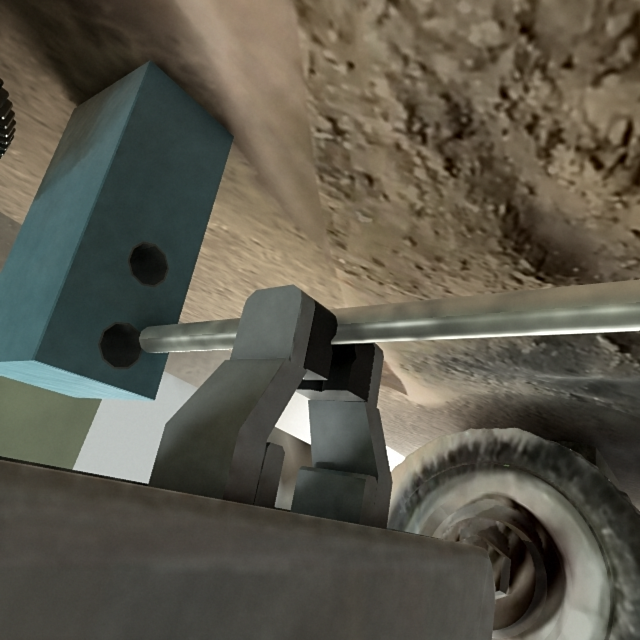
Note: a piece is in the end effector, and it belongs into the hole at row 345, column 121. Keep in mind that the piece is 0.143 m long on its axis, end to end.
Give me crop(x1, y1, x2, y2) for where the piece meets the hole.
crop(50, 250, 230, 430)
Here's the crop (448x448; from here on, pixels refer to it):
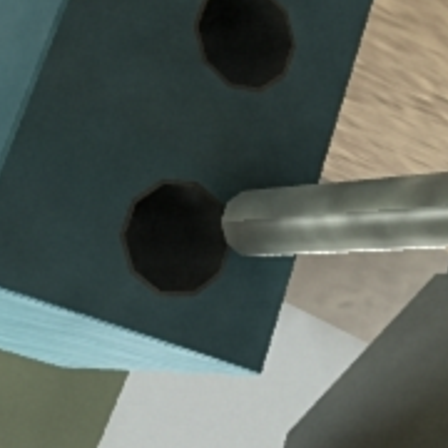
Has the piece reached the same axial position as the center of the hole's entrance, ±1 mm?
yes
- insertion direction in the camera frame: [-0.79, 0.07, 0.60]
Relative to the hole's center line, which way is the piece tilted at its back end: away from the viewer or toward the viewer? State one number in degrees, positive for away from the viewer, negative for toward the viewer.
1.1
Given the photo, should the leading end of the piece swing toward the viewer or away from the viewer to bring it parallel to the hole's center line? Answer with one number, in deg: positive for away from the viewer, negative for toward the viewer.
1.1
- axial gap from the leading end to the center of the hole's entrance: 0.6 mm
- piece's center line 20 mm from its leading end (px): [348, 216]
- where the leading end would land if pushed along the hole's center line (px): [247, 223]
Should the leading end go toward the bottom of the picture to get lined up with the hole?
yes
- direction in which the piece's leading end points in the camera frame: [-0.81, 0.07, 0.59]
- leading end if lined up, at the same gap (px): [181, 238]
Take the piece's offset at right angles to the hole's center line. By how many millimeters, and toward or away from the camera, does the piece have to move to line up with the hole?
10.3 mm toward the camera.
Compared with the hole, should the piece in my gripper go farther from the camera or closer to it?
It should go closer to the camera.
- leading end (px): [250, 223]
